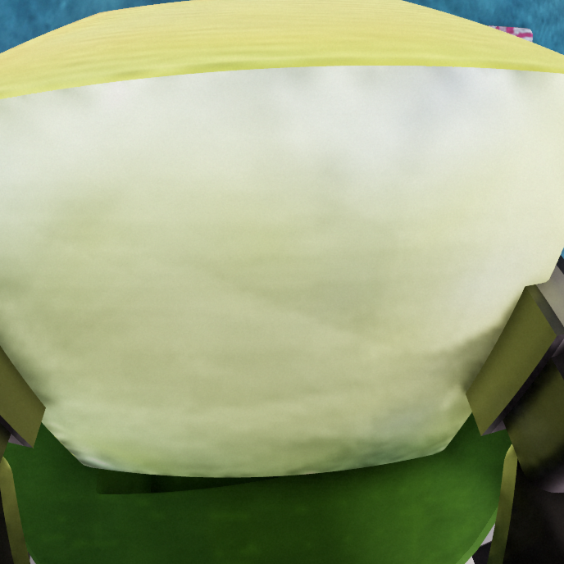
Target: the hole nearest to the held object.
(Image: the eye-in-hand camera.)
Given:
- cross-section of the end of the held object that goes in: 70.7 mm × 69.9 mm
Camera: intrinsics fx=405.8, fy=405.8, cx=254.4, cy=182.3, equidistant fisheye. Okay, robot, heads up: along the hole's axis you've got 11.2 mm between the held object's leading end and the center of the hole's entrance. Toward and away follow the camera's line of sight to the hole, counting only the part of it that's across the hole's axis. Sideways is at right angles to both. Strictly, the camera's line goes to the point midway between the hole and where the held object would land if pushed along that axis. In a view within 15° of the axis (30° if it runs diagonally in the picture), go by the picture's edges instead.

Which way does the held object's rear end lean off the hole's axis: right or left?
right
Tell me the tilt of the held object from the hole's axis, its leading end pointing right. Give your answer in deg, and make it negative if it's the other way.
-11
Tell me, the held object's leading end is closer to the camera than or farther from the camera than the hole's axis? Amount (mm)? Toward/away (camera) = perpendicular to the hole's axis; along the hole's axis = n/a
closer, 7.2 mm
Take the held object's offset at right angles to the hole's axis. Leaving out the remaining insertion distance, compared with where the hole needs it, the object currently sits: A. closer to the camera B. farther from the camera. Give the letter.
A
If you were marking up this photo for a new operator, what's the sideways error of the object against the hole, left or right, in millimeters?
Right, 9.6 mm
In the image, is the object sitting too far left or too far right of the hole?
Right
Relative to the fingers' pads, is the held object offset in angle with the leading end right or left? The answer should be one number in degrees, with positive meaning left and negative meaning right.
-1
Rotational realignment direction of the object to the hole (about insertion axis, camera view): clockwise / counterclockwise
counterclockwise
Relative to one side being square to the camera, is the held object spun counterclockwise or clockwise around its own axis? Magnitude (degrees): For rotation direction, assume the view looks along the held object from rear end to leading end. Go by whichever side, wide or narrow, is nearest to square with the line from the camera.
clockwise, 2 degrees
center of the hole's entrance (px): (227, 358)
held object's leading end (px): (259, 338)
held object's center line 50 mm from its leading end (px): (245, 140)
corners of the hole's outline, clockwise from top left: (123, 294), (326, 241), (403, 444), (95, 494)
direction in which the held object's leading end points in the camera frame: [0.06, 0.86, 0.50]
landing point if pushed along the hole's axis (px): (270, 362)
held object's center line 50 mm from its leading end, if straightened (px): (184, 153)
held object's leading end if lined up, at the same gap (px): (214, 334)
